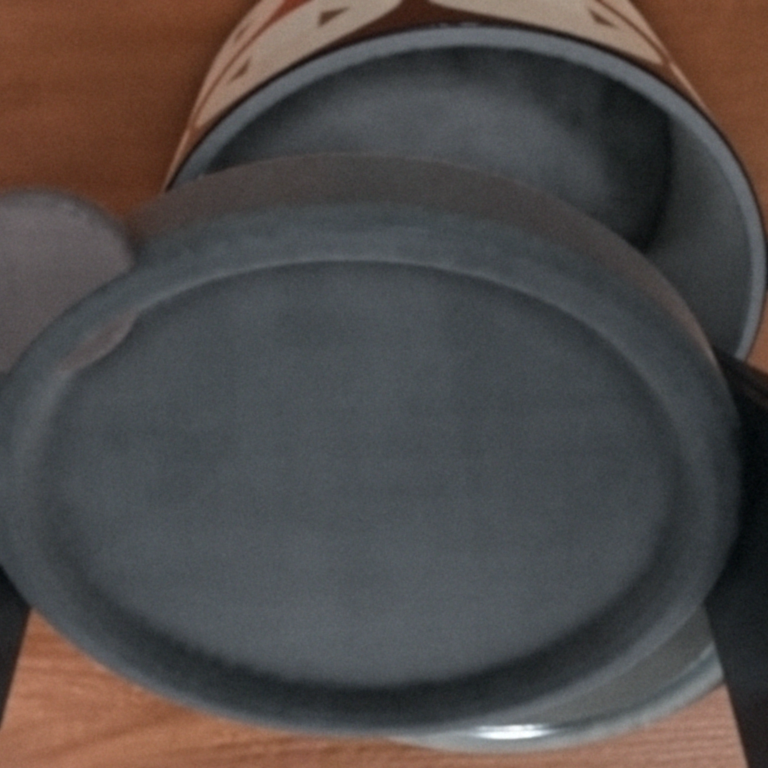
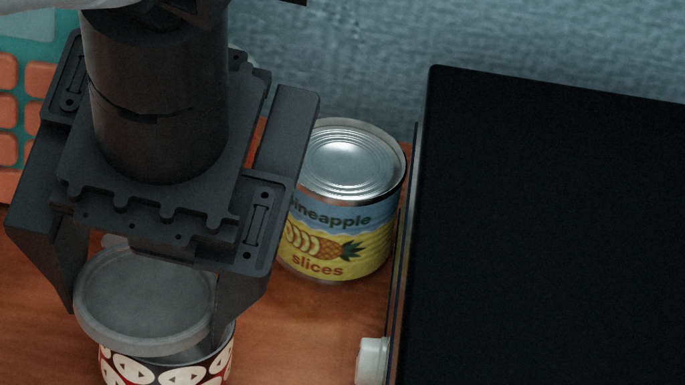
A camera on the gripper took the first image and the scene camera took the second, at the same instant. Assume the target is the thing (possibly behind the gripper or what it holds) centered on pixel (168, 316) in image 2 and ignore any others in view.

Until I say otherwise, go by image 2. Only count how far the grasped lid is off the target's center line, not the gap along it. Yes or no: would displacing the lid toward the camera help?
No
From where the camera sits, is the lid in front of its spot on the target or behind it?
in front
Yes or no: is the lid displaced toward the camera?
Yes
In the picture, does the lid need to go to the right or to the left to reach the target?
It needs to go to the right.
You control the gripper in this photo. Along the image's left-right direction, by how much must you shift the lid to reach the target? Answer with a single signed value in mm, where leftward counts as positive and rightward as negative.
-10 mm
